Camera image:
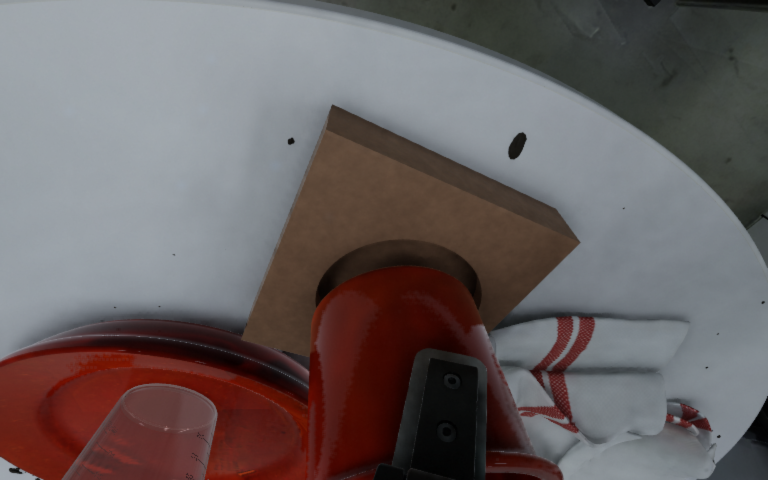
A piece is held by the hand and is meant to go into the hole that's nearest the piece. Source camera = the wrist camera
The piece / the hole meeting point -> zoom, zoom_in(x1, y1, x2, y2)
zoom_in(200, 70, 570, 440)
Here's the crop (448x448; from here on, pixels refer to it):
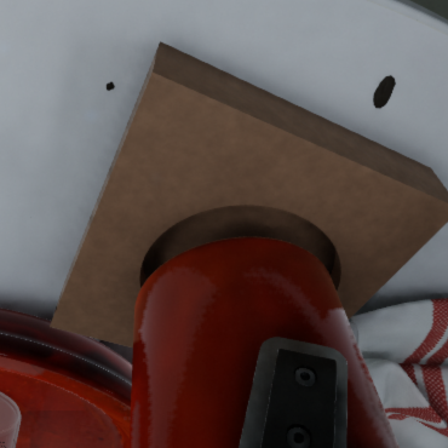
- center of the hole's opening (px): (240, 284)
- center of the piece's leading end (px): (233, 300)
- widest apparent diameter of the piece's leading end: 190 px
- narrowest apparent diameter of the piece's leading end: 113 px
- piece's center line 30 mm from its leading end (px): (245, 368)
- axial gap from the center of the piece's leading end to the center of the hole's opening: 7.2 mm
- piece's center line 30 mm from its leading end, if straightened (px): (237, 365)
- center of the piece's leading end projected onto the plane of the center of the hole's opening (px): (233, 287)
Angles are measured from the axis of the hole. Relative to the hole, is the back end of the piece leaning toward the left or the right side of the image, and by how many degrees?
Toward the right side, 5 degrees
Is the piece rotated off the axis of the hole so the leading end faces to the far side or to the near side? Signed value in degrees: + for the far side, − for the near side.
-5
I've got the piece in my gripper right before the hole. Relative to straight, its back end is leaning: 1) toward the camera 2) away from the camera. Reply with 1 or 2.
2
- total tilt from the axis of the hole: 7°
